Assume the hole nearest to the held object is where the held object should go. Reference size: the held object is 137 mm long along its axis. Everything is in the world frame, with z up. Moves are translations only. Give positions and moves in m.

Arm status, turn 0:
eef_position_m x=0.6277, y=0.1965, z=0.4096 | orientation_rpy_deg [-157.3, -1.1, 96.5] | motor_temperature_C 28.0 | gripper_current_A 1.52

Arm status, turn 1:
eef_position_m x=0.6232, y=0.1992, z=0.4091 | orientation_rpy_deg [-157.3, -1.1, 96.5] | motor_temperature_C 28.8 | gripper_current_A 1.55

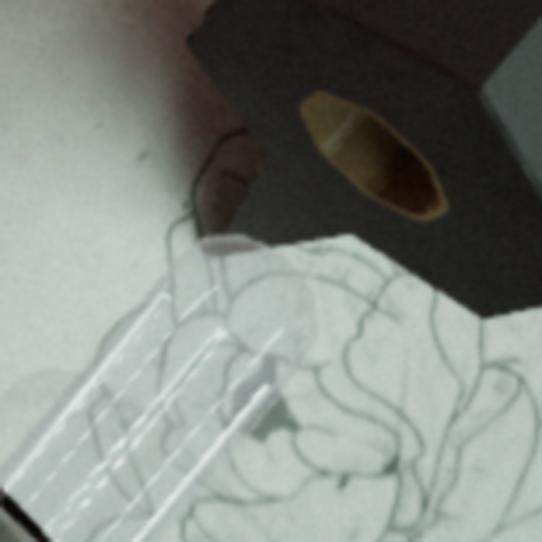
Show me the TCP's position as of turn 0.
x=0.6277, y=0.1965, z=0.4096
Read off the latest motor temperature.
28.8 C
